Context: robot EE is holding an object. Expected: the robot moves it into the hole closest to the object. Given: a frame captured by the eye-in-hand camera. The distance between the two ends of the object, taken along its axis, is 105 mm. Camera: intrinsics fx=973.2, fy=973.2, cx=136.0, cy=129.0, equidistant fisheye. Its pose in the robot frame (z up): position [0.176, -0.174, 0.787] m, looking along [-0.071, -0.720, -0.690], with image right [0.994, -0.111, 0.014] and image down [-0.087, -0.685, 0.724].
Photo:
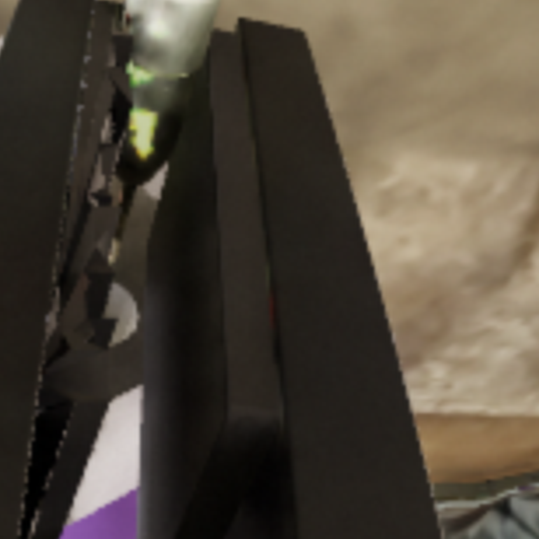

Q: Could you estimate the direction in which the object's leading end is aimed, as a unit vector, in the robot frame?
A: [-0.30, -0.93, 0.21]
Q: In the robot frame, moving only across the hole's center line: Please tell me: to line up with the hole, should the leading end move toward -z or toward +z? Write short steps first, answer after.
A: Move to the right ≈ 0.3 mm, along [0.93, -0.29, 0.23]
Move further from the camera ≈ -4.6 mm, along [0.22, -0.07, -0.97]
z: 0.3 × 0.23 + -4.6 × -0.97 = 4.5 mm
=> +z
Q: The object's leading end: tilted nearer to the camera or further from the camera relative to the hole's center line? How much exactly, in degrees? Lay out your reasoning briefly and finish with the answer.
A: Leading end at (110, 264)
30 mm back along its center line: (172, 9)
If it were straight, that would be at (173, 51)
The difference has a component of 46.9 px further from the camera
At about 7.42 px/mm, that's 46.9 / 7.42 = 6.3 mm
Its back end leans asin(6.3 / 30) = 12° that way, so its leading end points nearer to the camera
=> nearer, 12°
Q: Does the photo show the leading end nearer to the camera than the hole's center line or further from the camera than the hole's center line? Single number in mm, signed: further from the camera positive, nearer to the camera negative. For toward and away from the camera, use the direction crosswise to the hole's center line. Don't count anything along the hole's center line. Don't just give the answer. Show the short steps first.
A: Leading end at (110, 264), hole at (99, 311)
Gap along the axis ≈ 2.2 mm
Pushed straight in, it lands at (107, 276)
Its miss has a component of 35.8 px further from the camera
Scale that way ≈ 7.8 px/mm
Offset = 35.8 / 7.8 = 4.6 mm
=> 4.6
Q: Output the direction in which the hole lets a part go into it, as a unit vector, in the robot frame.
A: [-0.30, -0.95, 0.00]
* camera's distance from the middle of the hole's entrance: 10.1 cm
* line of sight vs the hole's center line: 34°
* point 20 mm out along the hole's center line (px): (136, 188)
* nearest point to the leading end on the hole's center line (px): (102, 299)
